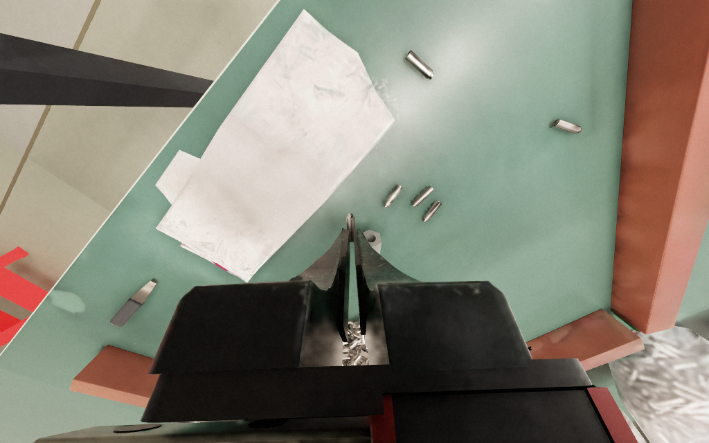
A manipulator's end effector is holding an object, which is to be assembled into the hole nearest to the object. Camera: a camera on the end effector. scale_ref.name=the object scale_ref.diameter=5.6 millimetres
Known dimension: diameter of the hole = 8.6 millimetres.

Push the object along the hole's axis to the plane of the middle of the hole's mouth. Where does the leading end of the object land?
[351, 249]

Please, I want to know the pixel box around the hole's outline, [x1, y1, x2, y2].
[364, 234, 375, 242]

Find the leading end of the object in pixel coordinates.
[351, 240]

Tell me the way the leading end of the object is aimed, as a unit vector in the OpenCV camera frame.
[0.02, 0.86, 0.50]

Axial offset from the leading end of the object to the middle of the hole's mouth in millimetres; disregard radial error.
11 mm

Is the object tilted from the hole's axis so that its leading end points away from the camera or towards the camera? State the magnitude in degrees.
14.3° towards

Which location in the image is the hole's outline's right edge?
[375, 238]

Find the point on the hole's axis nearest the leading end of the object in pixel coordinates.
[371, 228]

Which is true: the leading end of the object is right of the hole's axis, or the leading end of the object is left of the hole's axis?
left

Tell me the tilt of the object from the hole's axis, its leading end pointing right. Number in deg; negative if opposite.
2.1

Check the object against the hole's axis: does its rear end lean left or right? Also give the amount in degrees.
2.1° left

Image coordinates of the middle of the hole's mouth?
[370, 238]

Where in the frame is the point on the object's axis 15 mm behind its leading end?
[350, 221]

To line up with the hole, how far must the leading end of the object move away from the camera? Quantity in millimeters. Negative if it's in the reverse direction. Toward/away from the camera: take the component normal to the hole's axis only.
12

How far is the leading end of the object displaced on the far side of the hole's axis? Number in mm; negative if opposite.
-12
